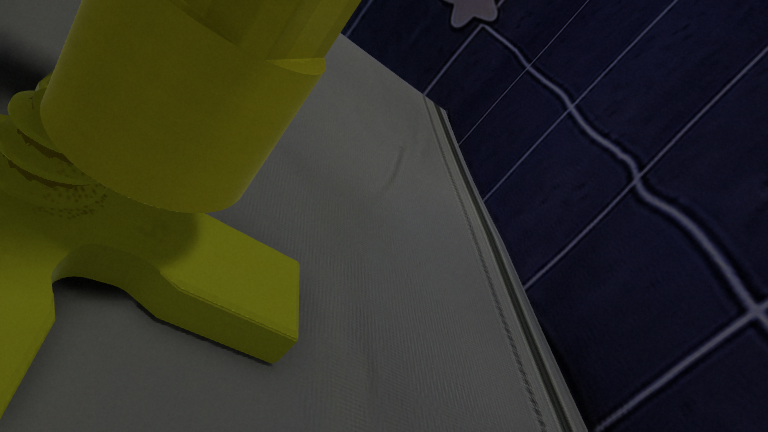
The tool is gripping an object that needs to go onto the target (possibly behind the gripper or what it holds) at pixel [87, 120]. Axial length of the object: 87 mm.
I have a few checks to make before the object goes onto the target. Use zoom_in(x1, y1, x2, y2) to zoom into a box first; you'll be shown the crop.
zoom_in(0, 0, 360, 360)
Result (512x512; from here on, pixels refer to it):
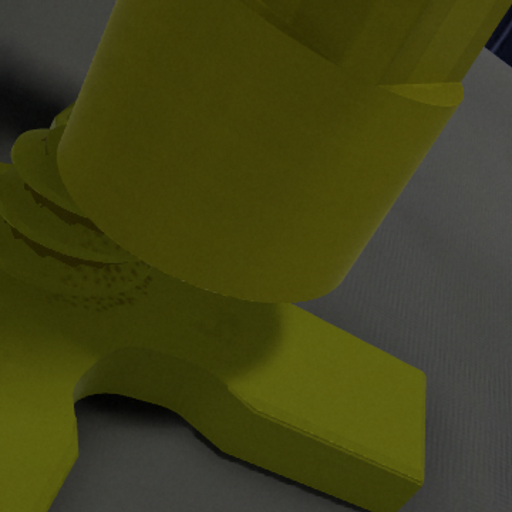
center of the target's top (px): (124, 171)
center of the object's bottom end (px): (219, 206)
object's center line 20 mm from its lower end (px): (278, 95)
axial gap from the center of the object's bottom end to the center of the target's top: 2.4 mm
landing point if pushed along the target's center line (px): (211, 218)
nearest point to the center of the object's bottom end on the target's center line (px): (131, 158)
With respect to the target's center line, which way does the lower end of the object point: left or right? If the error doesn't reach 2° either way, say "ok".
right
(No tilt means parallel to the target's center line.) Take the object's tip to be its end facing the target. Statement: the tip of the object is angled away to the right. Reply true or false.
true
